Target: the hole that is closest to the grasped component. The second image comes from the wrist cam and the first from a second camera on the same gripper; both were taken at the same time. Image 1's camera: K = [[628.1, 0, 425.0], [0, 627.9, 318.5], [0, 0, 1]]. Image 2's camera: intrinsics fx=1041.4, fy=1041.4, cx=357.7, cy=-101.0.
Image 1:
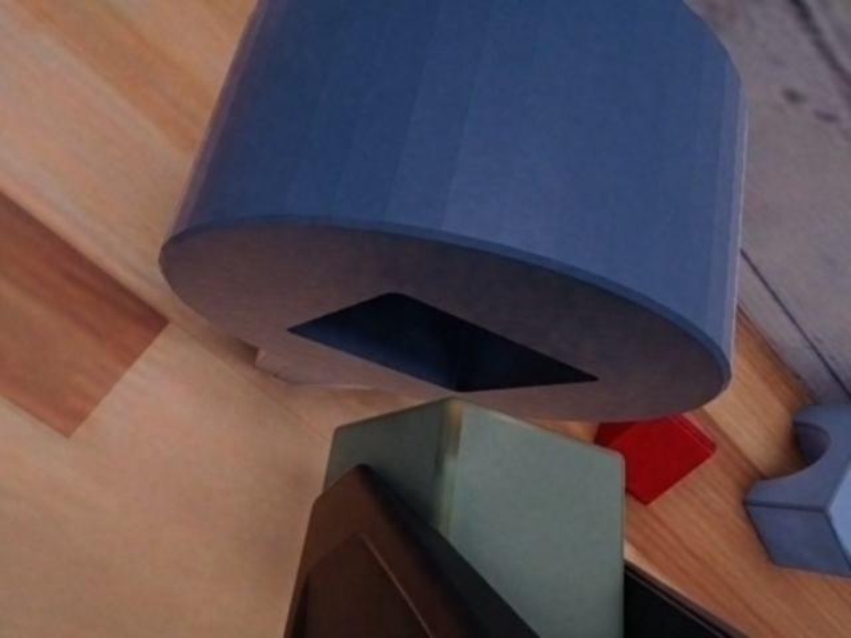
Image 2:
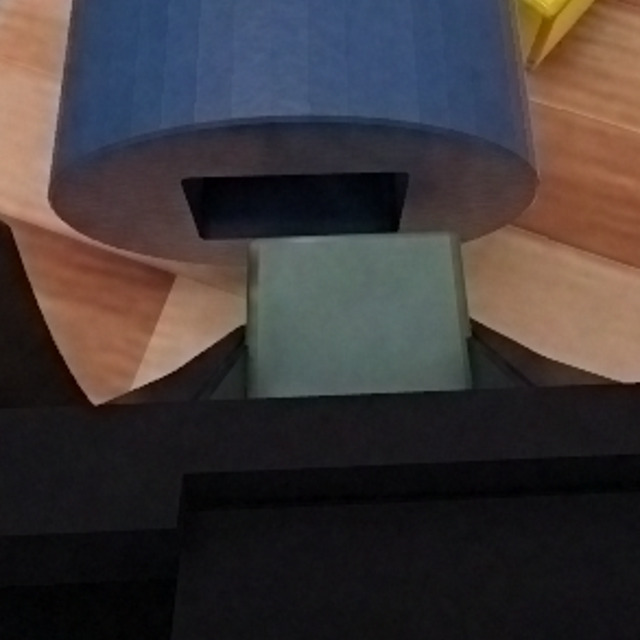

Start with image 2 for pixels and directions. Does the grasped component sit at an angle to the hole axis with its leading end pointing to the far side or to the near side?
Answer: far side

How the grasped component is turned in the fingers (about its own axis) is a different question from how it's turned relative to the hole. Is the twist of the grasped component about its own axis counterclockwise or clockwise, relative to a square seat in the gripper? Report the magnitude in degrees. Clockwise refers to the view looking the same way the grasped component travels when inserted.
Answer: clockwise, 0.9°

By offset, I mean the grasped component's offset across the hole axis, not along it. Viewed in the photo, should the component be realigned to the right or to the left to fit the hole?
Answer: Left

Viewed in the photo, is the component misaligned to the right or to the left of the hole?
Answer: Right

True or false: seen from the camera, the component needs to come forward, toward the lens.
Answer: False

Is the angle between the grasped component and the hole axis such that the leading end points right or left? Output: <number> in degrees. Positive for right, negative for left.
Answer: -0.3

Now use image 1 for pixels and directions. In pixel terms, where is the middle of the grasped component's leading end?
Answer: (473, 437)

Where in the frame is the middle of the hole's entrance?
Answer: (433, 353)

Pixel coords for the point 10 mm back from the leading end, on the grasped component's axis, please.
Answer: (465, 510)

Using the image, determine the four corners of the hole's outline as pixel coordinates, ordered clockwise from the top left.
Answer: (283, 330), (393, 289), (604, 380), (458, 393)

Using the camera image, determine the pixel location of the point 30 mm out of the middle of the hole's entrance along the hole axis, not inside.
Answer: (385, 577)

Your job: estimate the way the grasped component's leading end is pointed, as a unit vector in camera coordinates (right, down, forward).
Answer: [0.14, -0.91, 0.40]

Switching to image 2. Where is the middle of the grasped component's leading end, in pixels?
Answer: (351, 269)

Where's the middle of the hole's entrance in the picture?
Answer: (297, 208)

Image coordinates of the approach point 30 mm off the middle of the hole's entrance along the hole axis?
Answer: (298, 421)

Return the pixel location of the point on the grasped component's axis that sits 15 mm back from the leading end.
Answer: (355, 375)

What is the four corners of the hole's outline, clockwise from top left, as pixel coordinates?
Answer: (177, 177), (410, 171), (398, 234), (201, 240)

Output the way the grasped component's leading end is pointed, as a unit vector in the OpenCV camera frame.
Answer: [-0.04, -0.77, 0.64]

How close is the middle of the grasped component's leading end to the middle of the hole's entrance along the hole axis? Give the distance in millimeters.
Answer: 9.9 mm

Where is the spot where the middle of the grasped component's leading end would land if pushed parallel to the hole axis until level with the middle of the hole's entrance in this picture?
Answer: (349, 203)

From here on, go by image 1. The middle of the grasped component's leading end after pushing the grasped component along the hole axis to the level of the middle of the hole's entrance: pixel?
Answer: (486, 370)

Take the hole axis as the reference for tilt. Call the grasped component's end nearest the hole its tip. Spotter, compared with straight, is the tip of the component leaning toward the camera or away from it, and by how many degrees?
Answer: Away from the camera, 5.3°

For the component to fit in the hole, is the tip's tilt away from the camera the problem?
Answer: Yes

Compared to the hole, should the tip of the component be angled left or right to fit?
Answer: Right.

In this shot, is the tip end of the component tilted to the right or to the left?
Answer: It's tilted to the left.
